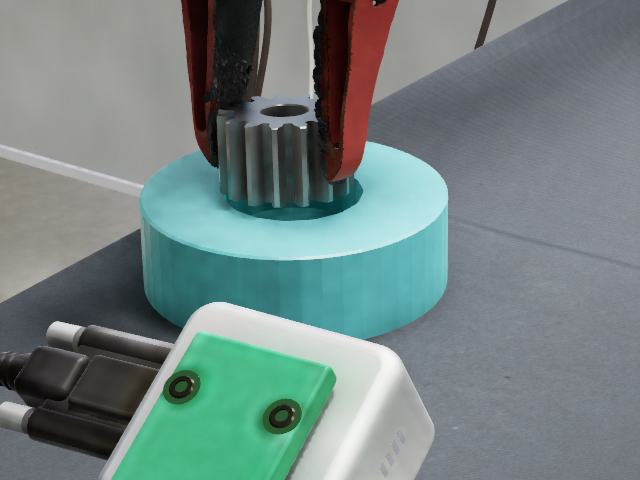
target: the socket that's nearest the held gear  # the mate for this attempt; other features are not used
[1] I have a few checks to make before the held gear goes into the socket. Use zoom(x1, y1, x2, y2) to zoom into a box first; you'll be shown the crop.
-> zoom(110, 10, 390, 290)
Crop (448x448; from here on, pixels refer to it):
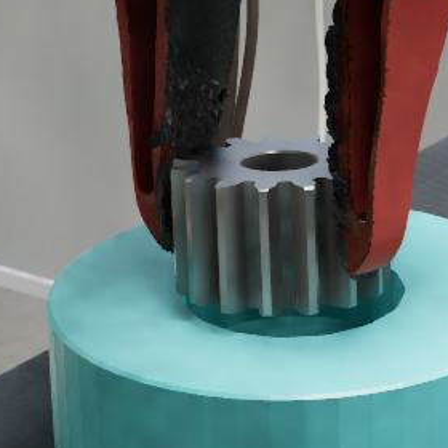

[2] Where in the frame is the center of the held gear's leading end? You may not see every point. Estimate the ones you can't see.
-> (283, 285)

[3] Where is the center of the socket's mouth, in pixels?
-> (293, 291)

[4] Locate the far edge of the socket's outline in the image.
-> (292, 247)

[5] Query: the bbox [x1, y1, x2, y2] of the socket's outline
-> [182, 248, 404, 337]

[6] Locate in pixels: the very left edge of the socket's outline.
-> (181, 294)

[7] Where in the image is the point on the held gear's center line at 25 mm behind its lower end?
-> (278, 162)

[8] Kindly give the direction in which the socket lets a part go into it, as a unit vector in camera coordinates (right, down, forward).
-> [0.02, 0.91, 0.42]

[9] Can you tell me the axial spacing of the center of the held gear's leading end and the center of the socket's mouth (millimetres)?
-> 2.4 mm

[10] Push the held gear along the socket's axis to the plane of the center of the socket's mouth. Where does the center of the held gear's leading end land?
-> (283, 296)

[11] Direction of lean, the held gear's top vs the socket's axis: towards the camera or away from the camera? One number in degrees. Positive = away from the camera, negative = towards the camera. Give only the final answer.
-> 6.6

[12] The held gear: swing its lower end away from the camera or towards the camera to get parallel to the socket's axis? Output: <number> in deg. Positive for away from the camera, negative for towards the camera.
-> 6.6

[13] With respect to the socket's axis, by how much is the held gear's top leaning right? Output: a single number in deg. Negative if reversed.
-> -0.5

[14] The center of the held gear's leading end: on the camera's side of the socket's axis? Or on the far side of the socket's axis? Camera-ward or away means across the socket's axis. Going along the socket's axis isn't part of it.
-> Camera's side

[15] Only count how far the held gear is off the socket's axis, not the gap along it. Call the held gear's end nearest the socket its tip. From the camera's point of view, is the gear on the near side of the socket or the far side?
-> The near side.
